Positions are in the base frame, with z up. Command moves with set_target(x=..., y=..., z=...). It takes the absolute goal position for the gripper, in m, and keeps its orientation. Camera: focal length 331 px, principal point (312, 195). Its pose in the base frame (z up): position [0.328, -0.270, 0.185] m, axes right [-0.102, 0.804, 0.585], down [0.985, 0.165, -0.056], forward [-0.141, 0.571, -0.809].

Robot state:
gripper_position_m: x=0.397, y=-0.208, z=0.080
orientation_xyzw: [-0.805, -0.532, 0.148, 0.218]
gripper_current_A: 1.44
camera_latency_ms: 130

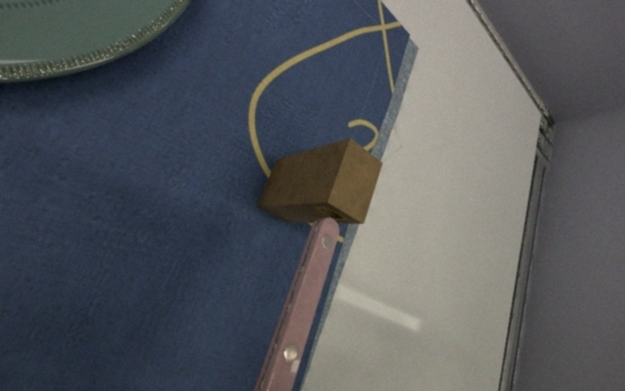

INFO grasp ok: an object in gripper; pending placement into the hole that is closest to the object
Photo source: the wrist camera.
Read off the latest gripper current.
1.44 A
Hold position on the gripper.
set_target(x=0.397, y=-0.208, z=0.080)
